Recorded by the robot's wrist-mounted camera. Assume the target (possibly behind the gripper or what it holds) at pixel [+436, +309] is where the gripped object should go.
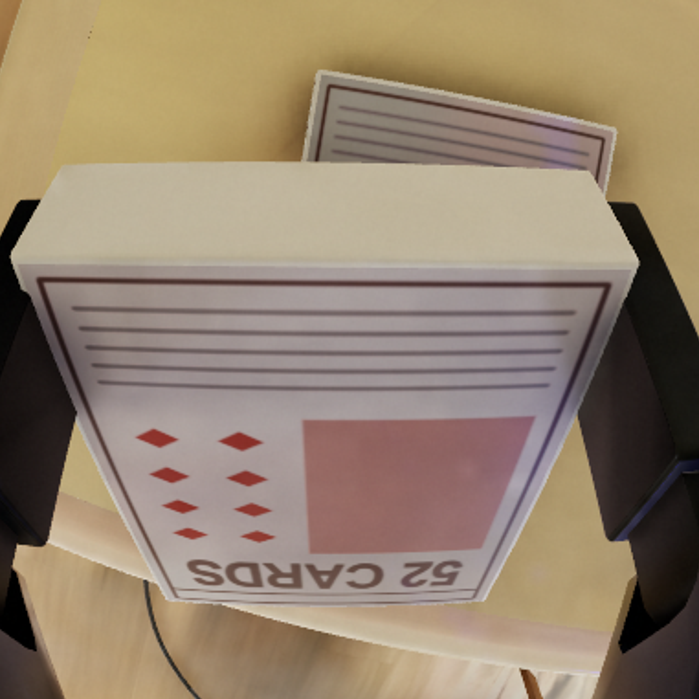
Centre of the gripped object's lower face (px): [324, 403]
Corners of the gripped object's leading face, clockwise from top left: [60, 162], [591, 168], [474, 526], [175, 525]
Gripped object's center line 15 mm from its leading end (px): [324, 482]
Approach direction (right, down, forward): [-0.03, -0.18, 0.98]
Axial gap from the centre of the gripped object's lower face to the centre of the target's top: 34.7 mm
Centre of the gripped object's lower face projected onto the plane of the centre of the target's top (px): [328, 341]
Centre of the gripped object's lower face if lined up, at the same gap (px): [466, 362]
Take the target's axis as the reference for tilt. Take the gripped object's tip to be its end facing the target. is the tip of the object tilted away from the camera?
no
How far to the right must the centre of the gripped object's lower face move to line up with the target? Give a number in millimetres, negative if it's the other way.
23.6
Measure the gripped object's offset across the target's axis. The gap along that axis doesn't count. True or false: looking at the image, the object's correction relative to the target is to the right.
True
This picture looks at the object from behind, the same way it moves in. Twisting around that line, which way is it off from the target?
Counterclockwise.
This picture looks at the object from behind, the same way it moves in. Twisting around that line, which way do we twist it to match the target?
Clockwise.
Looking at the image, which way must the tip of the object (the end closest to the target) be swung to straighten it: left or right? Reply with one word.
left
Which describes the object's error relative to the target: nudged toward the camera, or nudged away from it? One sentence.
It's nudged away from the camera.
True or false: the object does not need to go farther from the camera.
True
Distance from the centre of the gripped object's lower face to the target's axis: 23.7 mm
